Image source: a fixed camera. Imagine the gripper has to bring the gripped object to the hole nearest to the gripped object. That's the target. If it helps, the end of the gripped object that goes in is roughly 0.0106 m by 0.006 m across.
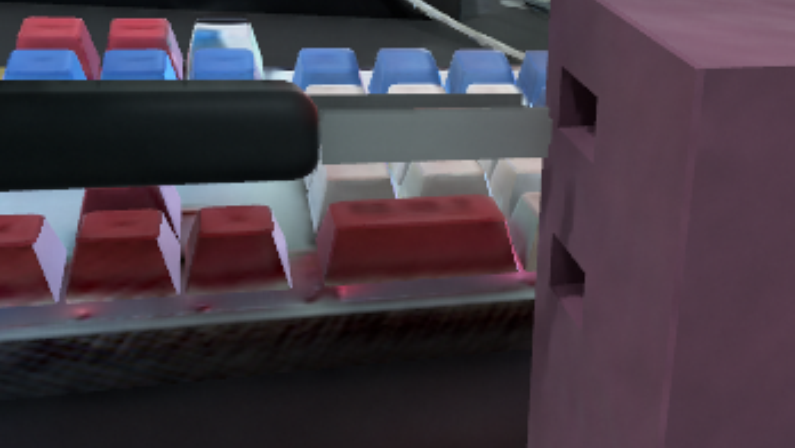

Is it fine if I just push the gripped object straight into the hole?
Not yet. Twist the gripped object 8 deg clockwise, as seen from its back end. Move the gripped object 1.1 mm up in the image and 2.2 mm toward the camera. Then slide it straight in.
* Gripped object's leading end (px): (538, 124)
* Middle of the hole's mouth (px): (576, 113)
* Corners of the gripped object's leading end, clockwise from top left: (525, 92), (553, 107), (551, 157), (524, 139)
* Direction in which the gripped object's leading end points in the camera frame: [0.89, -0.06, 0.45]
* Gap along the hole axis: 4.3 mm
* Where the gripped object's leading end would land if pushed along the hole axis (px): (571, 122)
